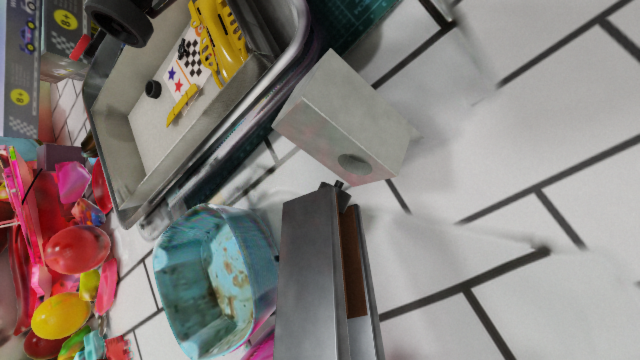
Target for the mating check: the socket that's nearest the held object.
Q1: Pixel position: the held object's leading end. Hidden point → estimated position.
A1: (340, 181)

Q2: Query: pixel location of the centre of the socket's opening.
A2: (354, 165)

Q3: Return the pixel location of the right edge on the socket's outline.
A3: (371, 172)

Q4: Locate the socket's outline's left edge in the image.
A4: (337, 158)

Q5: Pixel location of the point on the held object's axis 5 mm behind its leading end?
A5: (335, 191)

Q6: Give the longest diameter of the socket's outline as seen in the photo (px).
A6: 37

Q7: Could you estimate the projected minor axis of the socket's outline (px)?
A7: 18

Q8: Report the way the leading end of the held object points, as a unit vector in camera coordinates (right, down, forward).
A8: [0.45, -0.89, 0.12]

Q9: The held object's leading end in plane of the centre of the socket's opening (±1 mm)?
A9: no

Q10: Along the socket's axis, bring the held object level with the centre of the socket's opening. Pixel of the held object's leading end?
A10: (347, 164)

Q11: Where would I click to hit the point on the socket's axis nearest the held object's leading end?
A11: (347, 182)

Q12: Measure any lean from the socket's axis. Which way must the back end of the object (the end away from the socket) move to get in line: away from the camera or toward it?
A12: Toward it

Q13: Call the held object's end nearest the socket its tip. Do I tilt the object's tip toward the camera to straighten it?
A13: No.

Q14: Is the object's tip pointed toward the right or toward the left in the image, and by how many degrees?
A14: Toward the right, 3°

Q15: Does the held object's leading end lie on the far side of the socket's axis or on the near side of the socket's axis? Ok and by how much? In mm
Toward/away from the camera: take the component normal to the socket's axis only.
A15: 2 mm to the far side

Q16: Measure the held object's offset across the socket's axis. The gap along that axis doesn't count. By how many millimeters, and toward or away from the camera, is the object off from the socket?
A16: 2 mm away from the camera.
